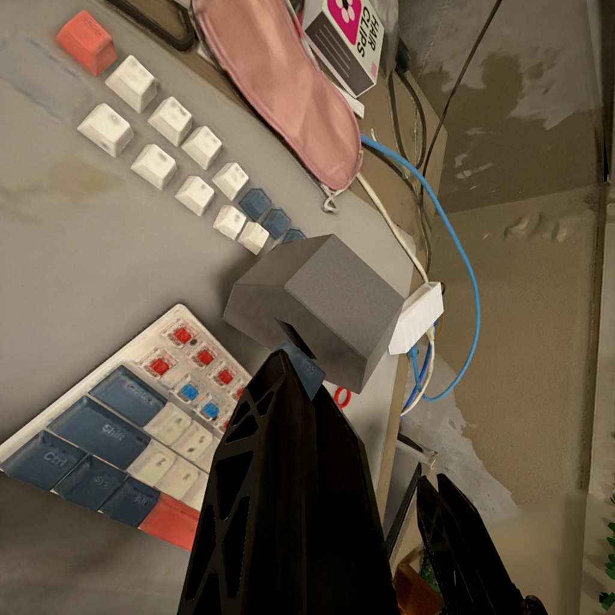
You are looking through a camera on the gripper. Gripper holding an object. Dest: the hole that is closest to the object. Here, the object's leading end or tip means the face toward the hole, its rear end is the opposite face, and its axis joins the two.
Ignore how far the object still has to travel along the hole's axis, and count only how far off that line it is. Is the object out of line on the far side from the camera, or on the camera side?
On the camera side, 4.6 mm.
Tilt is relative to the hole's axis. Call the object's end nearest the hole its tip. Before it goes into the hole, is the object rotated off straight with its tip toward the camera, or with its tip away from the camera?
It's rotated with its tip toward the camera.
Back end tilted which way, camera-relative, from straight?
Away from the camera.
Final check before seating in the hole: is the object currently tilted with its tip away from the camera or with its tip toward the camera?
It is tilted with its tip 7° toward the camera.
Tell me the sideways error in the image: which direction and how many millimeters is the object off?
Right, 8.7 mm
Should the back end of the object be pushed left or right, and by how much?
Left, 4°
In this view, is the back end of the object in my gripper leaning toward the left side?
No
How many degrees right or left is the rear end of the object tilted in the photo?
4° right.
